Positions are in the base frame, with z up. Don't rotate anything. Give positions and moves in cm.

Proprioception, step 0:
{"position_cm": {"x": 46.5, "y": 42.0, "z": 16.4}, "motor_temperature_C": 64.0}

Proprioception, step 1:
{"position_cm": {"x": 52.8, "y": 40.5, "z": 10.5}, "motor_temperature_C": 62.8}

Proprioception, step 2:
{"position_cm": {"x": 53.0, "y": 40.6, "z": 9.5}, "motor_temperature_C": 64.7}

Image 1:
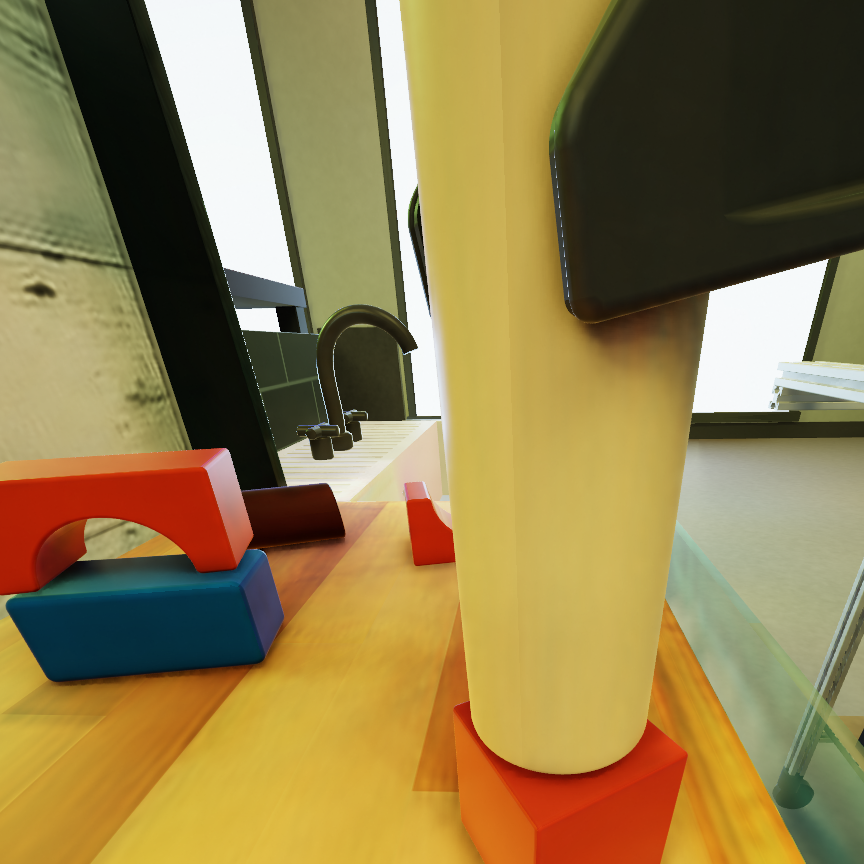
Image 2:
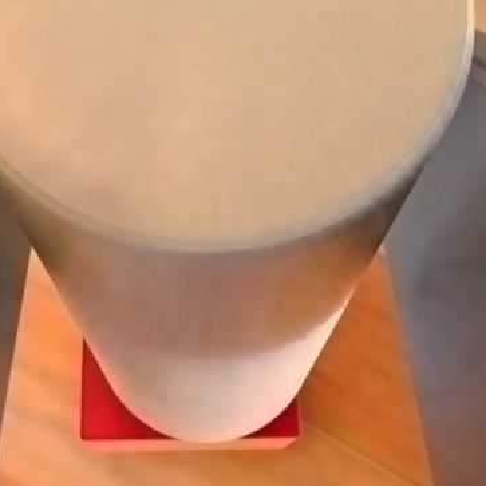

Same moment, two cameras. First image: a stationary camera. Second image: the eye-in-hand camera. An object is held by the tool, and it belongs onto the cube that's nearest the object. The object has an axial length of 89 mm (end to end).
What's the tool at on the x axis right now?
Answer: 53.0
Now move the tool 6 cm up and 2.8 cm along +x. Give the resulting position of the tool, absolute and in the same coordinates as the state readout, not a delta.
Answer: {"x": 55.8, "y": 40.6, "z": 15.5}
